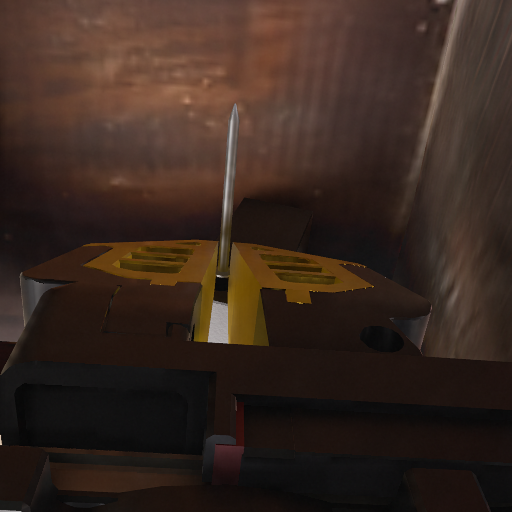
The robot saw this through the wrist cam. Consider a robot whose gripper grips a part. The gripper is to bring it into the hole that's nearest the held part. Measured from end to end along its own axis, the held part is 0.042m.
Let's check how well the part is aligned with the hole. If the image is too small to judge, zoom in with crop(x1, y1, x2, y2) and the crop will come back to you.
crop(110, 130, 320, 340)
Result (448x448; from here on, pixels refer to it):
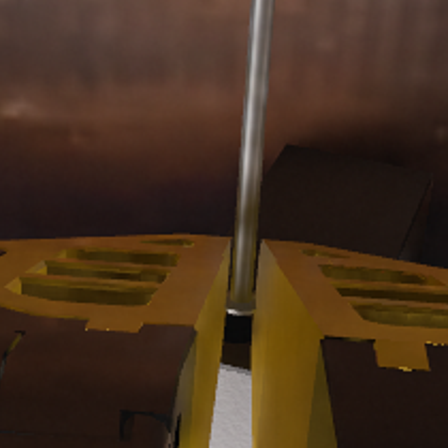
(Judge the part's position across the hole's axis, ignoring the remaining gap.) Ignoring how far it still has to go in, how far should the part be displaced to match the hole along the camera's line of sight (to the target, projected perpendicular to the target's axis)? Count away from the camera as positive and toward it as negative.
+6 mm
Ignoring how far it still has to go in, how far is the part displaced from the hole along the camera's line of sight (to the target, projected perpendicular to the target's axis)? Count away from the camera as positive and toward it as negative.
-6 mm
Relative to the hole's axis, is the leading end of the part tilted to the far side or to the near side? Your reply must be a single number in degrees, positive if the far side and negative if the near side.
-6
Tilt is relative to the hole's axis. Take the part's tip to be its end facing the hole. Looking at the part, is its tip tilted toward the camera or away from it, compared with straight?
toward
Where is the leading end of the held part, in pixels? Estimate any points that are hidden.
[240, 304]
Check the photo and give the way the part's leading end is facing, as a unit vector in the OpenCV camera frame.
[-0.09, 0.89, 0.45]
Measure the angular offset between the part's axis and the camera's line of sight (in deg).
62
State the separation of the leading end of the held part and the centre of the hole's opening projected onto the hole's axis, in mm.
8
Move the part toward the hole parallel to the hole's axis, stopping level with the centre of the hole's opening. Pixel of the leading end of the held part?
[236, 356]
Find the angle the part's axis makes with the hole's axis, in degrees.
6
